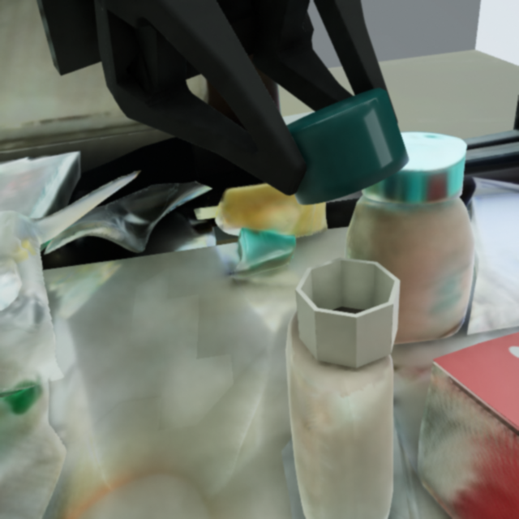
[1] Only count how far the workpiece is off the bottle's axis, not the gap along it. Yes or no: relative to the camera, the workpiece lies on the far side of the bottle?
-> Yes
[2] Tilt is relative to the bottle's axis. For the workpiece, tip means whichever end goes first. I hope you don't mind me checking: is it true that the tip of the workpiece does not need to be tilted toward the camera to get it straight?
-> Yes
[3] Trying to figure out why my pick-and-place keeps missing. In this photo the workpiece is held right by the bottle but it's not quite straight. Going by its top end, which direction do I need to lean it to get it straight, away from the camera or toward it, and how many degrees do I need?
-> Toward the camera, 12°
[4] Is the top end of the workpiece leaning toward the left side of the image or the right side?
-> Left side
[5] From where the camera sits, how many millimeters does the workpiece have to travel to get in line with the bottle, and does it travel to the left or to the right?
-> 1 mm, to the left
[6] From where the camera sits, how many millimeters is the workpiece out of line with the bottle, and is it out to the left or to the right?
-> 1 mm, to the right
